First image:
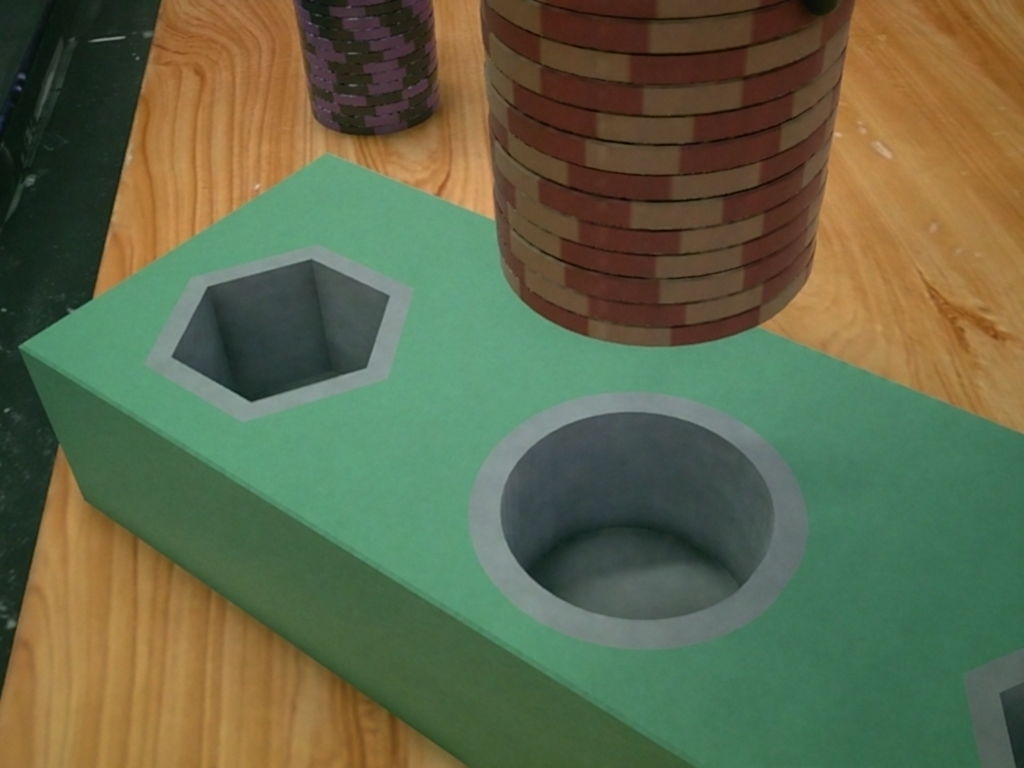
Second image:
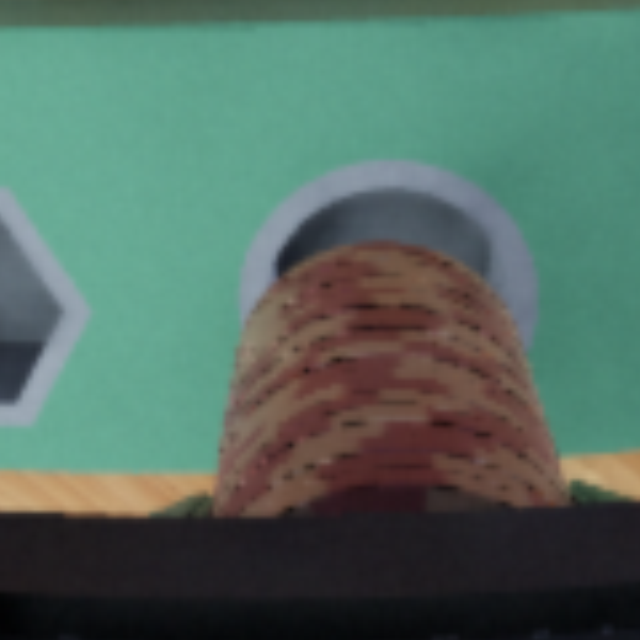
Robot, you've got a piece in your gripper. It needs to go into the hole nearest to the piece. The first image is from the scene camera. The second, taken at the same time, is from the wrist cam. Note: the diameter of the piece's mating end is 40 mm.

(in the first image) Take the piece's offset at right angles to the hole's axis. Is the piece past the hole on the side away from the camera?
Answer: Yes
